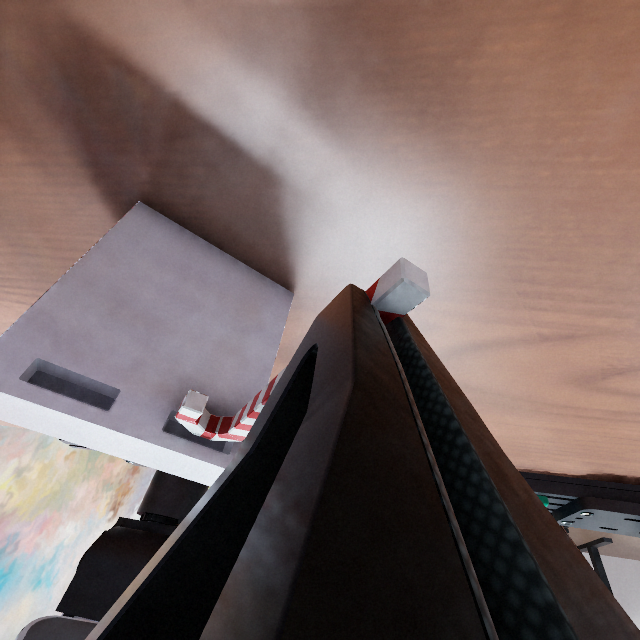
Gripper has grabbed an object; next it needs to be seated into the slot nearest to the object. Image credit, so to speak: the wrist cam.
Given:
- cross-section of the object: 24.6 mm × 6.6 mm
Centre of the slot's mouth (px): (201, 432)
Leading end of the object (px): (205, 429)
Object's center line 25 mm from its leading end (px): (228, 404)
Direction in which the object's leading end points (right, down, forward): [-0.53, 0.53, 0.66]
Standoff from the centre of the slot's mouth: 1.0 mm
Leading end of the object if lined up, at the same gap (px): (201, 432)
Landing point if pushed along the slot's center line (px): (204, 429)
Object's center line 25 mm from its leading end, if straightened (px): (231, 409)
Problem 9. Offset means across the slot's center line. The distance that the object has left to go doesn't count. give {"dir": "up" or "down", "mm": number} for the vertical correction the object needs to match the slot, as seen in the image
{"dir": "down", "mm": 1.3}
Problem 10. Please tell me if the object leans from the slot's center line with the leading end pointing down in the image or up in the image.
Down
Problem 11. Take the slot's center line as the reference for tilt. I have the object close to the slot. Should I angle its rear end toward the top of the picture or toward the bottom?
Bottom
